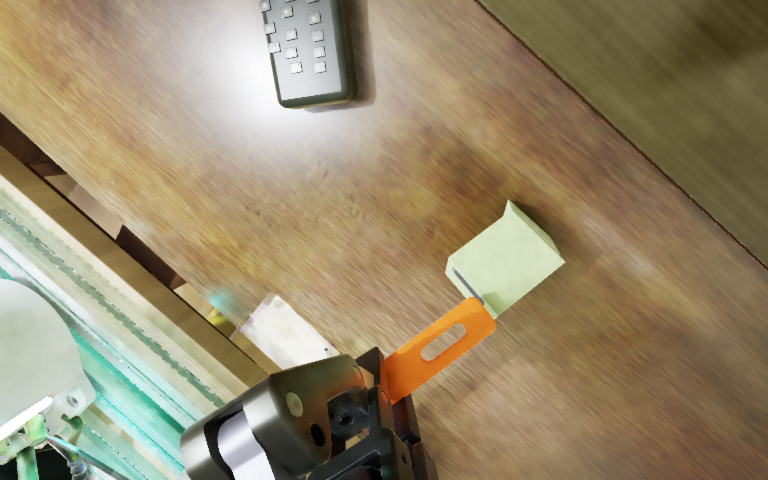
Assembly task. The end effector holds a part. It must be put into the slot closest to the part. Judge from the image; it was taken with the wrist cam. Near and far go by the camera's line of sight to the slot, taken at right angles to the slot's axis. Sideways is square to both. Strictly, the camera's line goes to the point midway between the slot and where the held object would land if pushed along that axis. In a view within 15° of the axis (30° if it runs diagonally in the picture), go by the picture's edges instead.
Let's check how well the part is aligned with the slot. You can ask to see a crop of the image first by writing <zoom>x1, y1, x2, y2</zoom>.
<zoom>300, 200, 580, 480</zoom>
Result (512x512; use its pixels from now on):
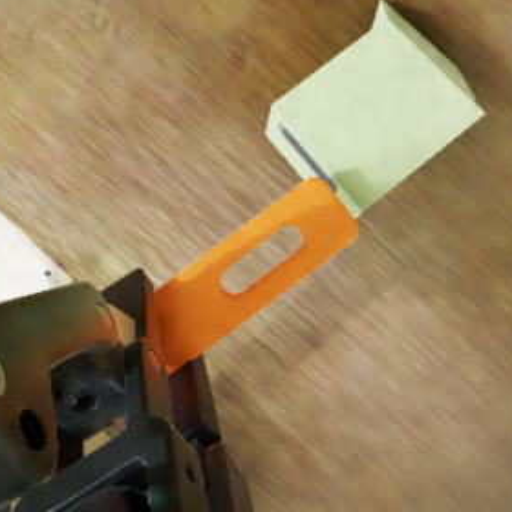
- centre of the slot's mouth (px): [306, 157]
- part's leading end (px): [339, 201]
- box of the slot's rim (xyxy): [281, 126, 332, 188]
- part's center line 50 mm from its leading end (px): [194, 310]
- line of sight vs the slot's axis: 76°
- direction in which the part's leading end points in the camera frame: [0.81, -0.58, 0.06]
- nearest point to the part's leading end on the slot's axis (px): [292, 168]
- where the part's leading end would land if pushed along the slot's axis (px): [355, 188]
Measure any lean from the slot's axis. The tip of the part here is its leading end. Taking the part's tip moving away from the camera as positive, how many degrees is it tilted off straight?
-4°
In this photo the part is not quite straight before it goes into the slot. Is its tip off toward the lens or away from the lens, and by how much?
Toward the lens, 4°
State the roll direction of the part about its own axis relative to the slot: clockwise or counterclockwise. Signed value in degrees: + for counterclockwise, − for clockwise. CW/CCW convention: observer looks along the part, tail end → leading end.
-6
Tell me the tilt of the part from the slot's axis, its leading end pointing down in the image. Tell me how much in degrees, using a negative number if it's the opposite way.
+1
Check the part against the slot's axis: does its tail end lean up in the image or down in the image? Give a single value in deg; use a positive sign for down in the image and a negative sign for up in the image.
-1
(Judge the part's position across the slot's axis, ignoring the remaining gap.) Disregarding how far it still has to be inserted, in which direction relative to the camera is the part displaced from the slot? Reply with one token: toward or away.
toward
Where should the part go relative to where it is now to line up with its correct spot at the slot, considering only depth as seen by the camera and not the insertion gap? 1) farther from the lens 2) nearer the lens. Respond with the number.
1
